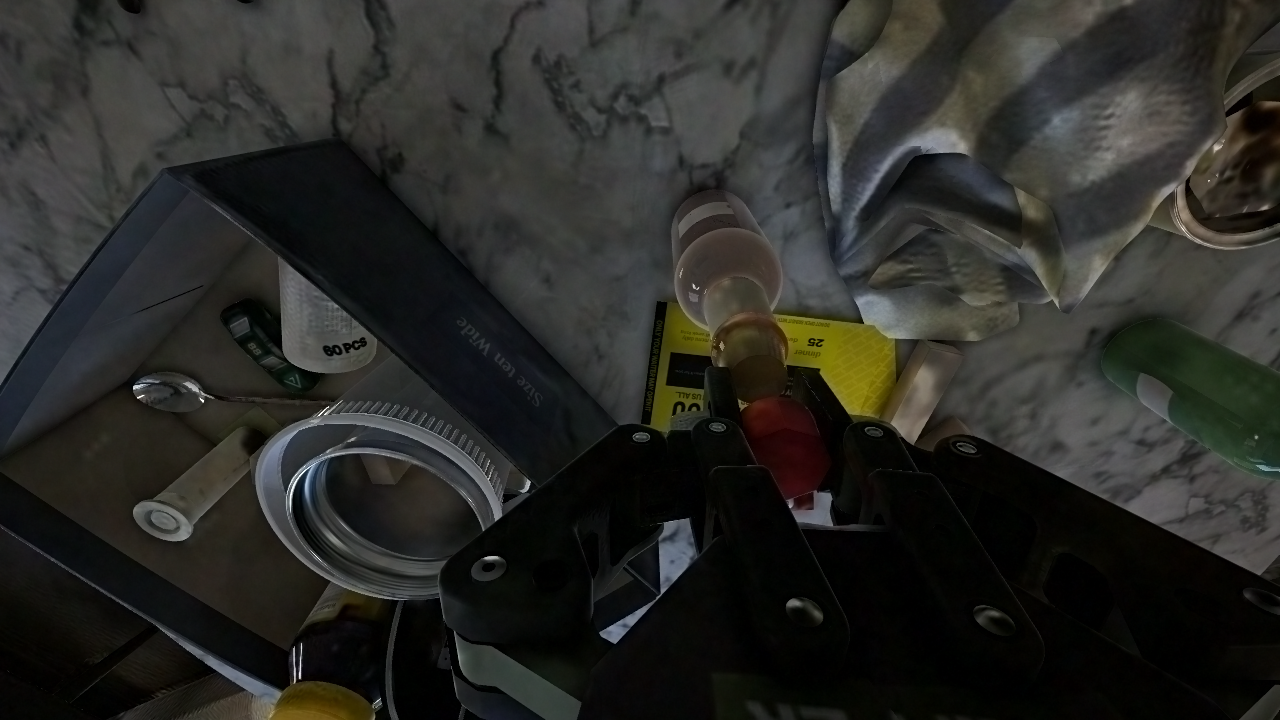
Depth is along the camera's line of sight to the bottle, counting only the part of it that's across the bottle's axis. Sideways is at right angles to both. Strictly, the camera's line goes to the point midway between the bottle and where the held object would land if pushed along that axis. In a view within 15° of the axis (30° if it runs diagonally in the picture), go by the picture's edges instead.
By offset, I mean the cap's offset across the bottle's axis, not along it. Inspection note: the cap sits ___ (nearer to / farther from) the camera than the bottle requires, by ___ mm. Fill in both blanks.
Farther from, 4.6 mm
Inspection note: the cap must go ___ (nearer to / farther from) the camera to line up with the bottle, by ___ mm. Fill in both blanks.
Nearer to, 4.6 mm
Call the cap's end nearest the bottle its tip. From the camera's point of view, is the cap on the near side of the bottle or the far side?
The far side.
